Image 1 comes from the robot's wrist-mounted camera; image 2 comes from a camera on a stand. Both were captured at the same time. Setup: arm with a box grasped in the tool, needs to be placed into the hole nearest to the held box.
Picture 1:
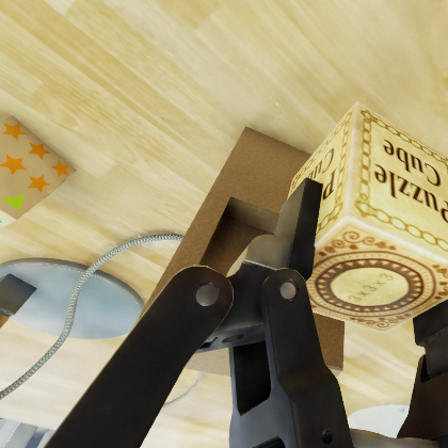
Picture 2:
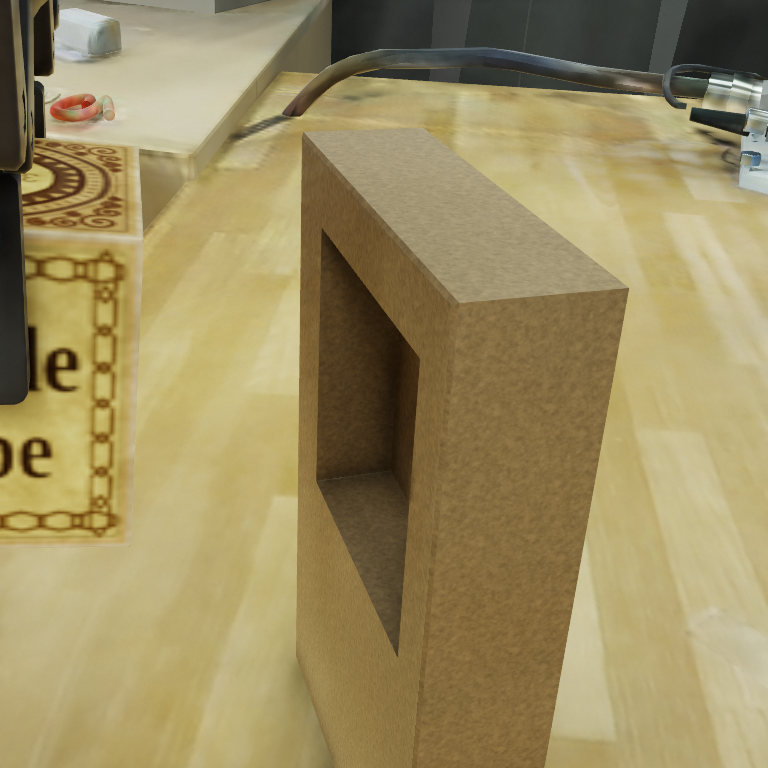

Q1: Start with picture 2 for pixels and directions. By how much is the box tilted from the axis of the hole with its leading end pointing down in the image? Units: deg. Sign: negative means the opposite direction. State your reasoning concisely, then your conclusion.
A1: Leading end at [135, 335]
10 mm back along its center line: [81, 333]
If it were straight, that would be at [82, 339]
The difference has a component of 6.8 px up in the image
At about 5.18 px/mm, that's 6.8 / 5.18 = 1.3 mm
Its tail end leans asin(1.3 / 10) = 7° that way, so its leading end points down in the image
So: 7
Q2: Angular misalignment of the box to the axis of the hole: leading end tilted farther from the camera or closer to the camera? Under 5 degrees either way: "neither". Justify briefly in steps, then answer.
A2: If it were straight, the box would be seen about 86° from end-on
It's seen about 89° from end-on
Its tail end leans 89 - 86 = 3° farther from the camera, so its leading end points closer to the camera
So: neither
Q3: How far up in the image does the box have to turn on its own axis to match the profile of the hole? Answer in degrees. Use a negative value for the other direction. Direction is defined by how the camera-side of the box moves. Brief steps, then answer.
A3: Across its leading end, its midline runs from [129, 466] to [140, 185]
Matched to the hole, that would run from [129, 464] to [140, 186]
So it's rolled about 1° up in the image
So: -1
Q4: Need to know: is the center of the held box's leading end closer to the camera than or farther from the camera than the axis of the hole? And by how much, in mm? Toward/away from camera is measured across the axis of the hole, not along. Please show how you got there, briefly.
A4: Picture 2: leading end at [135, 335], hole at [357, 432]
Picture 1: leading end at [335, 249], hole at [267, 256]
Let g be the gap along the axis, d the offset away from picture 2's camera, and s the offset downward in picture 2
s ≈ -23.6 mm
In picture 2 it looks 40.9 mm out along the axis: 0.96 g + 0.26 d + 0.02 s = 40.9
In picture 1 it looks 25.0 mm across the axis (right is positive): 0.72 d - 0.7 s = 25.0
Solving: g = 39.9 mm, d = 11.8 mm
So: 11.8 mm farther
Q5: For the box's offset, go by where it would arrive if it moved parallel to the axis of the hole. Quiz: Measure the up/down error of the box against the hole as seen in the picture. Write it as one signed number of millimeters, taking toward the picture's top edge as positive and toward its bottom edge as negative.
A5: +23.6 mm
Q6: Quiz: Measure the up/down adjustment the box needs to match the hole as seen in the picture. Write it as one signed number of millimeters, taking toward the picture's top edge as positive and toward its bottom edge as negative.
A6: -23.6 mm
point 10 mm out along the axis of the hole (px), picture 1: [274, 246]
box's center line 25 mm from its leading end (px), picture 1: [365, 223]
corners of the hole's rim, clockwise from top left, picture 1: [230, 196], [323, 229], [311, 329], [182, 297]
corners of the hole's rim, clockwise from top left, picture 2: [321, 227], [420, 358], [397, 658], [316, 481]
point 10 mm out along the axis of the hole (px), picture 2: [308, 438]
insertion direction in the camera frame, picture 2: [0.95, -0.11, 0.29]
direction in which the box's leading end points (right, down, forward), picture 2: [0.97, 0.03, 0.26]
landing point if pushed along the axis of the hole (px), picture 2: [330, 317]
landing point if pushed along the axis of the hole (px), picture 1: [300, 293]
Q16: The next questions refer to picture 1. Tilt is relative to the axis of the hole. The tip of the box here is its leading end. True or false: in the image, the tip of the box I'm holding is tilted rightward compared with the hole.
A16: False
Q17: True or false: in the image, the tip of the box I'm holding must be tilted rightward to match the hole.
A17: True
